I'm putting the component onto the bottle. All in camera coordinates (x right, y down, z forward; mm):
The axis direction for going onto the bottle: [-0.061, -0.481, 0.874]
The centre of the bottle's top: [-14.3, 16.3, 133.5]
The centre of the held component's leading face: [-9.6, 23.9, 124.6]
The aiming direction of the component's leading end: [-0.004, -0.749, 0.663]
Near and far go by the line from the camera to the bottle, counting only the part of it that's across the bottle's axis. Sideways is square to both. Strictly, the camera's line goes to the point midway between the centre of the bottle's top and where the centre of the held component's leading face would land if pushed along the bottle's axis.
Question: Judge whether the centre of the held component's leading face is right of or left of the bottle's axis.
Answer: Right
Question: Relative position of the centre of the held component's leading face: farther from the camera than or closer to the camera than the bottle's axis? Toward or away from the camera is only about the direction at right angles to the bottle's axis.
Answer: Farther
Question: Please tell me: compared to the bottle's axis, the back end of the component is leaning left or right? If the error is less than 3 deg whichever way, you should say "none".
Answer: none
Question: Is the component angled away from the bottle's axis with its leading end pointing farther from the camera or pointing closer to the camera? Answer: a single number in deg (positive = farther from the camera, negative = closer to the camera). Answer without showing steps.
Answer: -20
